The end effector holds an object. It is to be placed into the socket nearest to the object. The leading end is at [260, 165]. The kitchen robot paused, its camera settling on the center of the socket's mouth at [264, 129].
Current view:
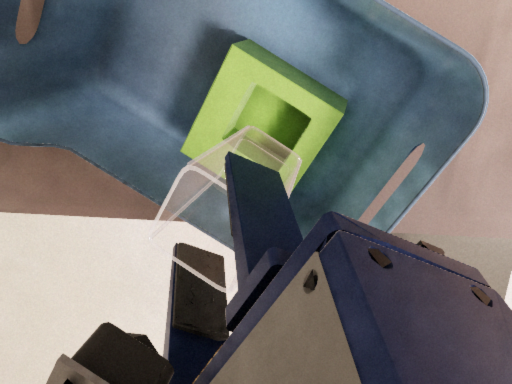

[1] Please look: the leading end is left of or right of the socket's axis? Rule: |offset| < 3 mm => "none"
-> none

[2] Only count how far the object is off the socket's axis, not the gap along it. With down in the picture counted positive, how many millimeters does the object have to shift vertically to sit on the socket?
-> -22 mm

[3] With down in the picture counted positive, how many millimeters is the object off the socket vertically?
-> 22 mm

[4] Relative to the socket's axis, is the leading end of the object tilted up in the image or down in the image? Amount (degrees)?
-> Down, 1°
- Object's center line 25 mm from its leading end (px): [250, 179]
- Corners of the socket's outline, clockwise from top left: [251, 80], [313, 118], [276, 175], [219, 139]
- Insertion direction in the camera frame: [0.25, -0.39, 0.89]
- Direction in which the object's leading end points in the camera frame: [0.26, -0.38, 0.89]
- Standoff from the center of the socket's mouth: 7 mm
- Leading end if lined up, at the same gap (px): [261, 132]
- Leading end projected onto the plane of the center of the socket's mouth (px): [263, 161]
